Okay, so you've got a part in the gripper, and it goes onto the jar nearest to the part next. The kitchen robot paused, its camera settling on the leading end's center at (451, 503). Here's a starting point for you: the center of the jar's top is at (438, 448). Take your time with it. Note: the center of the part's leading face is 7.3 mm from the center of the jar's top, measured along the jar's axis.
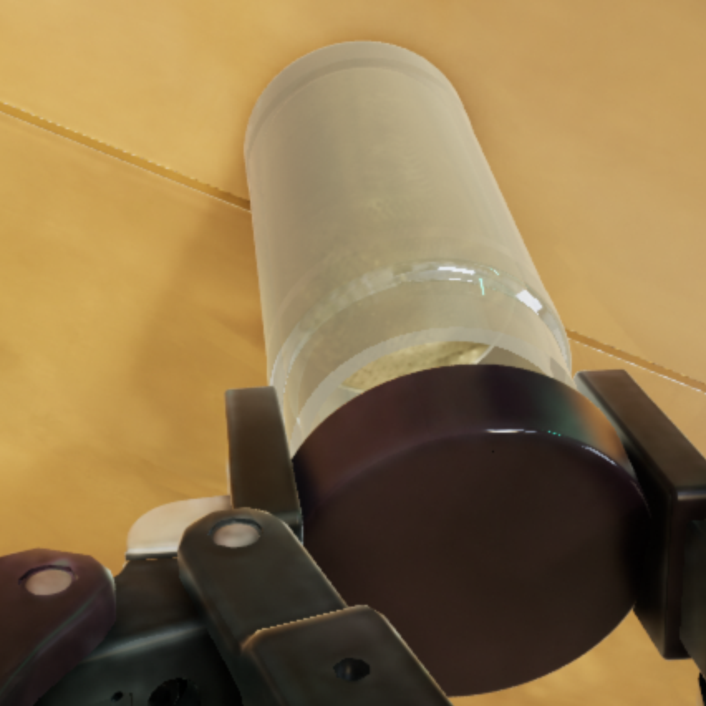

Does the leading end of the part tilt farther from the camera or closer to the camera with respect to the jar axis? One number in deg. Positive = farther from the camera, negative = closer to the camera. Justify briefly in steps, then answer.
If it were straight, the part would be seen about 46° from end-on
It's seen about 45° from end-on
Its back end leans 46 - 45 = 1° closer to the camera, so its leading end points farther from the camera
=> 1
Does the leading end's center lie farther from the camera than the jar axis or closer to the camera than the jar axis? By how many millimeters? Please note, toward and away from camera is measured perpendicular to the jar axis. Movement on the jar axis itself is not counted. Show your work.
Leading end at (451, 503), jar at (438, 448)
Gap along the axis ≈ 7.3 mm
Pushed straight on, it lands at (440, 463)
Its miss has a component of 15.3 px farther from the camera
Scale that way ≈ 5.74 px/mm
Offset = 15.3 / 5.74 = 2.7 mm
=> Farther, 2.7 mm
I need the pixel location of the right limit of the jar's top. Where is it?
(585, 410)
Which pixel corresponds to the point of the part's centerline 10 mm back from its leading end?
(468, 563)
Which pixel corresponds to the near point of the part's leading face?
(415, 369)
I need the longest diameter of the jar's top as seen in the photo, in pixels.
302 px
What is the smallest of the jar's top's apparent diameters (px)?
222 px
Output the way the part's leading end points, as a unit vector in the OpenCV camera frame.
[-0.08, -0.52, 0.85]
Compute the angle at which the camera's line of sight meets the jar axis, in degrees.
43 deg
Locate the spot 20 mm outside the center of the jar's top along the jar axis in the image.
(470, 565)
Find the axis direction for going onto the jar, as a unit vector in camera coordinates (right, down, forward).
[-0.08, -0.52, 0.85]
